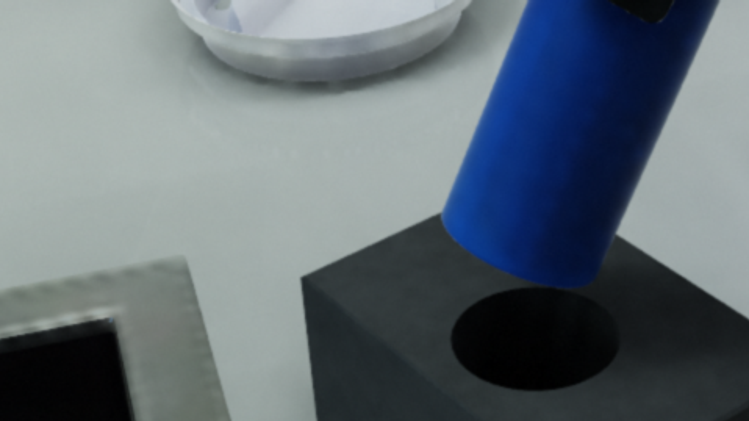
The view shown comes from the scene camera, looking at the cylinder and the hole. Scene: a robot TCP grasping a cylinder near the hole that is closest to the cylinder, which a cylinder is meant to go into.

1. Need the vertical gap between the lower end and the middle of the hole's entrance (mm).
17.2 mm
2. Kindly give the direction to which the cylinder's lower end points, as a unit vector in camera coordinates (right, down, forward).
[-0.34, 0.85, 0.40]
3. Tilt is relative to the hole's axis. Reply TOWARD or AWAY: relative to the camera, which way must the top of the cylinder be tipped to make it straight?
TOWARD
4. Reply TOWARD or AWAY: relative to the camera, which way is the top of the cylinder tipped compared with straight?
AWAY
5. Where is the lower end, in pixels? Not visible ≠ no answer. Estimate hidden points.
(518, 245)
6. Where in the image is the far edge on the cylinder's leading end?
(511, 212)
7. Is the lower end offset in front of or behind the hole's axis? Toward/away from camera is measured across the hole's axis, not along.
Behind
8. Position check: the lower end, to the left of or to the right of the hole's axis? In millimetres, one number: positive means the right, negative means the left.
-2.6
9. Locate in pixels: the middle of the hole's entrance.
(535, 337)
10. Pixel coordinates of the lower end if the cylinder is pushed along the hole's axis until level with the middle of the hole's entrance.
(520, 322)
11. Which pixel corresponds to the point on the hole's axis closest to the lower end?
(533, 259)
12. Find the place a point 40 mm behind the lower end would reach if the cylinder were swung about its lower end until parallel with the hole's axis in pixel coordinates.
(512, 46)
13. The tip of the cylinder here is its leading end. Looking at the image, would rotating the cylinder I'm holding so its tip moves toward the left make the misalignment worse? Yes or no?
Yes
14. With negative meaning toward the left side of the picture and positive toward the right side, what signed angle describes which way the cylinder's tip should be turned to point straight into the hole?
+23.2°
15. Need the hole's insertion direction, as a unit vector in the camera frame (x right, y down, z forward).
[0.07, 0.81, 0.58]
